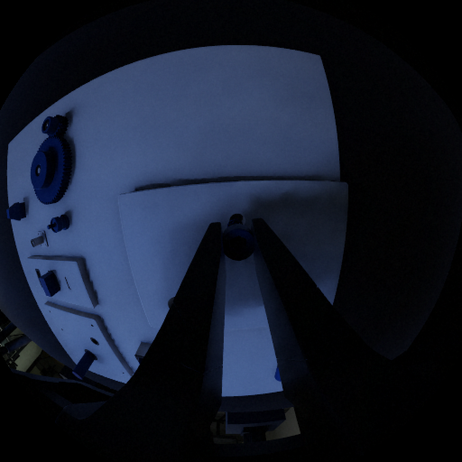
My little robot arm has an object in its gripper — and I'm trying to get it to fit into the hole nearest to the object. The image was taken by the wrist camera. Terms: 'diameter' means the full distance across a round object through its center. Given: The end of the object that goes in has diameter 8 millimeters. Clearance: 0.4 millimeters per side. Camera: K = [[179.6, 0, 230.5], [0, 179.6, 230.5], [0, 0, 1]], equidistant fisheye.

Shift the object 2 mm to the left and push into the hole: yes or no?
No. That move goes the wrong way. Move the object 2 mm to the right. Then push it straight in.
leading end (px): [235, 225]
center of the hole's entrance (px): [237, 221]
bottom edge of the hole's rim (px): [237, 229]
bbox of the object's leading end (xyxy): [227, 218, 243, 233]
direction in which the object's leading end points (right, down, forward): [-0.02, -0.28, 0.96]

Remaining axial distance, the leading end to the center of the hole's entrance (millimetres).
Can't tell exactly when looking along the axis: probably 7 to 19 mm. A side view would help.
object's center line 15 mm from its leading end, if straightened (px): [236, 233]
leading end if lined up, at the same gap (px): [238, 225]
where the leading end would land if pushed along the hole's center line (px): [234, 221]
